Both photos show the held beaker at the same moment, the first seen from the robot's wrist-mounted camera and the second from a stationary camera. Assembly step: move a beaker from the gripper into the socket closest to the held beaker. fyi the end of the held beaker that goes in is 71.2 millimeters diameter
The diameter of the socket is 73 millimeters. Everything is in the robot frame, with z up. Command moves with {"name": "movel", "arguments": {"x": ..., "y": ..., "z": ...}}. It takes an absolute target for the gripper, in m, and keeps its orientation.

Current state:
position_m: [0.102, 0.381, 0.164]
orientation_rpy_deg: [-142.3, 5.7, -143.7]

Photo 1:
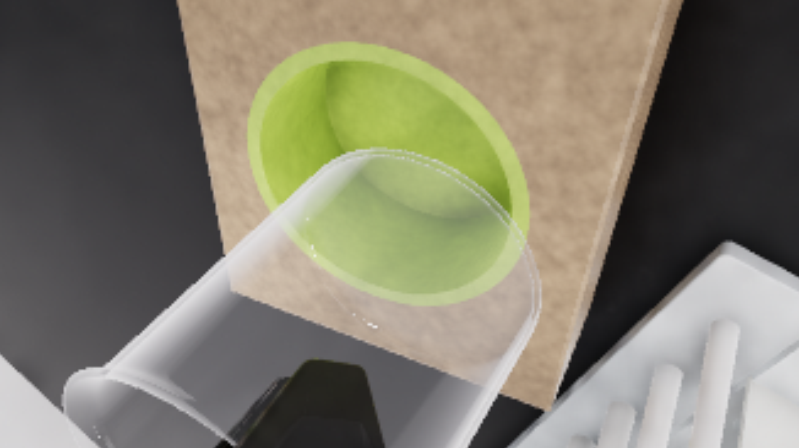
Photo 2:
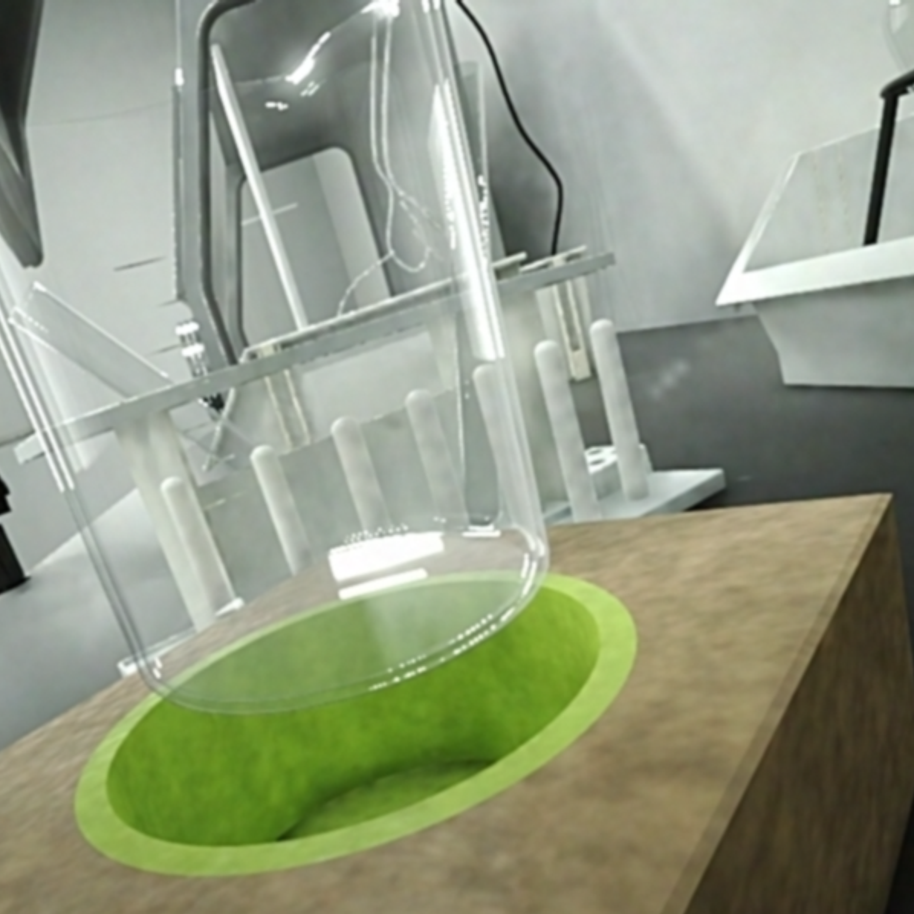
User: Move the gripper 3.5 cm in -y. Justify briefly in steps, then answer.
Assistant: Now at [0.102, 0.381, 0.164]
Move by [0.000, -0.035, 0.000]
x: 0.102 + 0.000 = 0.102
y: 0.381 - 0.035 = 0.346
z: 0.164 + 0.000 = 0.164
Answer: {"name": "movel", "arguments": {"x": 0.102, "y": 0.346, "z": 0.164}}
